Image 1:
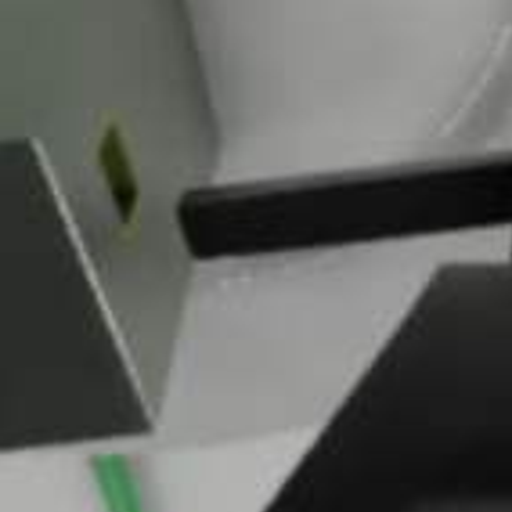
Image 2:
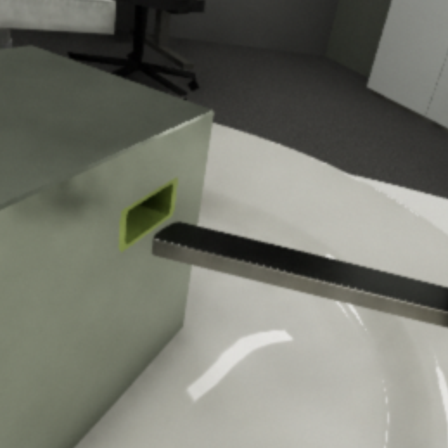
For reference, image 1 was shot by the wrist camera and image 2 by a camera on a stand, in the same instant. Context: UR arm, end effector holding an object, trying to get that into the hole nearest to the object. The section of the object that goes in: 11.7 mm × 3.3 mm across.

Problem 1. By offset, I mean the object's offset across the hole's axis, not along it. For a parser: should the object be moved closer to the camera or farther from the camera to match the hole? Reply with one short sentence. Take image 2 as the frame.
It should be moved farther from the camera.
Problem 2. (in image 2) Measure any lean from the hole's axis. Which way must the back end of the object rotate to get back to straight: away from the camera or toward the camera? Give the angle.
Toward the camera, 3.4°
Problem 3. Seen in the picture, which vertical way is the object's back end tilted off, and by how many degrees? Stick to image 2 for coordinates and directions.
Up, 6.4°
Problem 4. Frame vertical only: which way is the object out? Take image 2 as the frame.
Toward the bottom
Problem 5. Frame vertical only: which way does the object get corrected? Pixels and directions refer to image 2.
Toward the top
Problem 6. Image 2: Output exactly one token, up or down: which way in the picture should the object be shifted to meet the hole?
up
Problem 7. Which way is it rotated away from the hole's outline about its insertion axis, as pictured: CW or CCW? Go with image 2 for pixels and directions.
CW
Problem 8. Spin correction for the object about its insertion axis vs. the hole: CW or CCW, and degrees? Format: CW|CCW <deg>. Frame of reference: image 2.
CCW 10.1
